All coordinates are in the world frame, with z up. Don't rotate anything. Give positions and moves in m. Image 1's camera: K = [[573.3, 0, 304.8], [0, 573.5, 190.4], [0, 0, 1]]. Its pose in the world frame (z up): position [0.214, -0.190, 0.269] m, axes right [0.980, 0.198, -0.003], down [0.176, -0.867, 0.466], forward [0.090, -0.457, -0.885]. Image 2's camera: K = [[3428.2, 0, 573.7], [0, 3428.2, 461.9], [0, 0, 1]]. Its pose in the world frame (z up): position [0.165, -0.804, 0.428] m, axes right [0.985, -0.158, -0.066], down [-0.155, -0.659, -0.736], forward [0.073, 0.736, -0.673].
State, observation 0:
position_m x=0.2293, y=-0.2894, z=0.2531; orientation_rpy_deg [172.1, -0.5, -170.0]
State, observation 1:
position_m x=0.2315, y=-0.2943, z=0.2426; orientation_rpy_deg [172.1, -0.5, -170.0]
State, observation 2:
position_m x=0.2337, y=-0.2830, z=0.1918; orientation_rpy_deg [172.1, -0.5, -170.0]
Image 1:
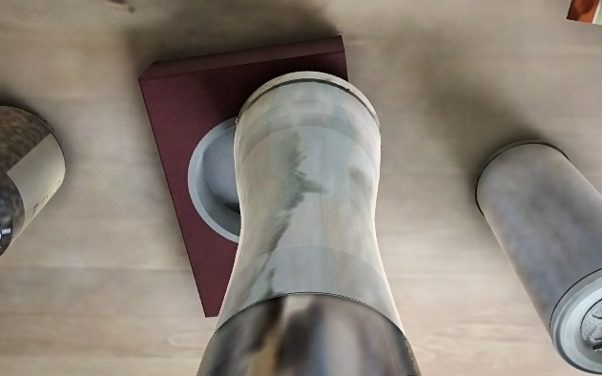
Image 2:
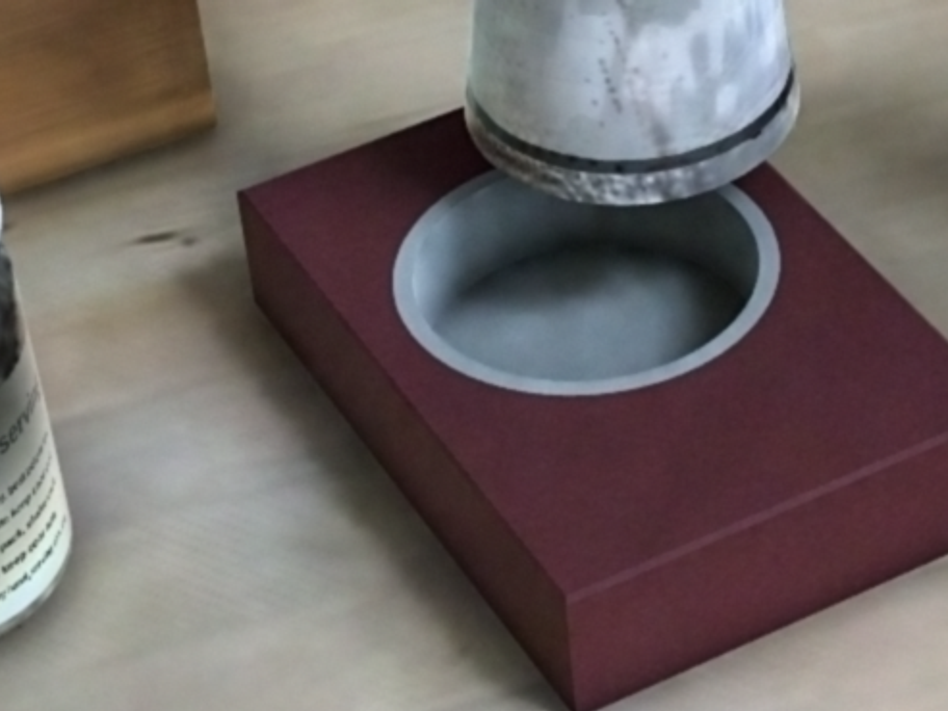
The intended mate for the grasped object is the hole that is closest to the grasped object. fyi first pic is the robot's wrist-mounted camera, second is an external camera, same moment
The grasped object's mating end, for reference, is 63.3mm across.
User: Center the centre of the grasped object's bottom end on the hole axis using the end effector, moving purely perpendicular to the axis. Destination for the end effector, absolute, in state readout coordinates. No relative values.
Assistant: x=0.2190, y=-0.3136, z=0.1918
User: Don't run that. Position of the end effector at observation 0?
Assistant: x=0.2293, y=-0.2894, z=0.2531
